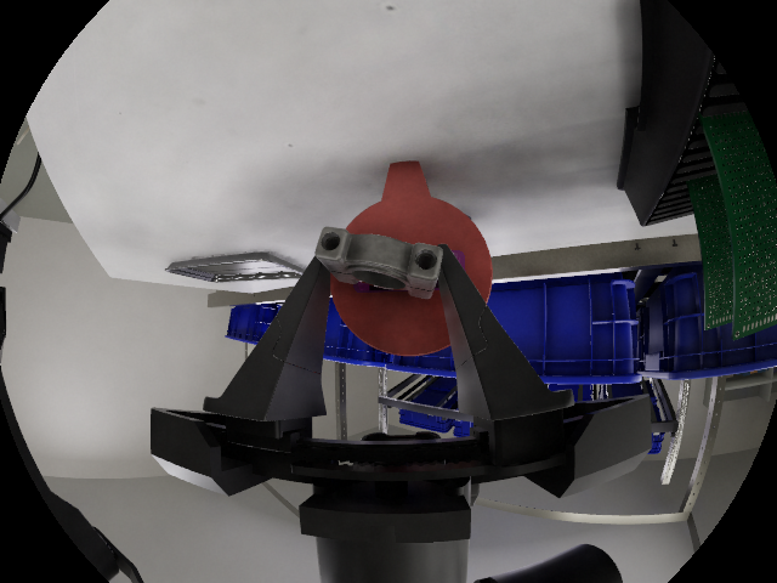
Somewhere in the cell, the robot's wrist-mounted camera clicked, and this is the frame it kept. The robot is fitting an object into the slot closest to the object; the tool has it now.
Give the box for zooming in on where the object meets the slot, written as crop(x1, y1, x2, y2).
crop(260, 110, 550, 400)
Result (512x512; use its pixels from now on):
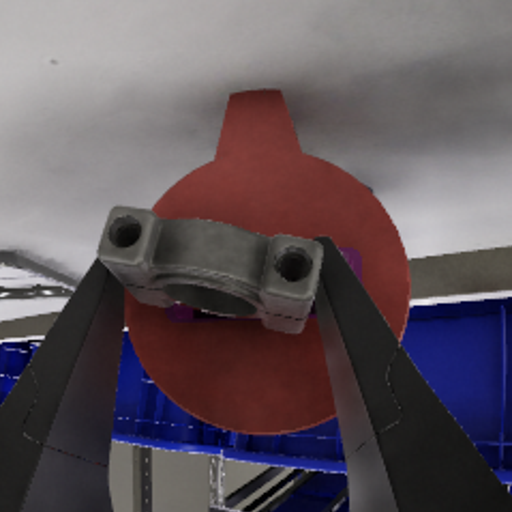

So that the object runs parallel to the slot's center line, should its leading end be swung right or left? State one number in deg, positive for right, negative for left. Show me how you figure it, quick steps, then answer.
Leading end at [221, 296]
30 mm back along its center line: [209, 260]
If it were straight, that would be at [196, 275]
The difference has a component of 12.8 px right
At about 4.32 px/mm, that's 12.8 / 4.32 = 3.0 mm
Its back end leans asin(3.0 / 30) = 6° that way, so its leading end points left
=> 6

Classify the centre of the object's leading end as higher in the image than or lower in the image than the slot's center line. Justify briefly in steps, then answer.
Leading end at [221, 296], slot at [262, 284]
Gap along the axis ≈ 2.4 mm
Pushed straight in, it lands at [223, 298]
Its miss has a component of 12.8 px down in the image
Scale that way ≈ 3.43 px/mm
Offset = 12.8 / 3.43 = 3.7 mm
=> lower

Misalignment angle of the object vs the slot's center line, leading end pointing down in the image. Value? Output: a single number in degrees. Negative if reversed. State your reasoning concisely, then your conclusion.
Leading end at [221, 296]
30 mm back along its center line: [209, 260]
If it were straight, that would be at [196, 275]
The difference has a component of 13.9 px up in the image
At about 4.33 px/mm, that's 13.9 / 4.33 = 3.2 mm
Its back end leans asin(3.2 / 30) = 6° that way, so its leading end points down in the image
=> 6

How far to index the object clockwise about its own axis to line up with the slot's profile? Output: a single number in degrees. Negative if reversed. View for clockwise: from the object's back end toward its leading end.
-13

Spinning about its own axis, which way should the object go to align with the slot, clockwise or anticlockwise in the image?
It should go anticlockwise.

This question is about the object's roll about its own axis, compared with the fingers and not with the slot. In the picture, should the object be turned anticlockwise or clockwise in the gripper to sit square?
anticlockwise

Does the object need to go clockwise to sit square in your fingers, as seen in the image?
No

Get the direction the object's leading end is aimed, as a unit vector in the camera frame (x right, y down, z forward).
[0.08, 0.22, 0.97]

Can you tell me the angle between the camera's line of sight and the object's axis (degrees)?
16 degrees
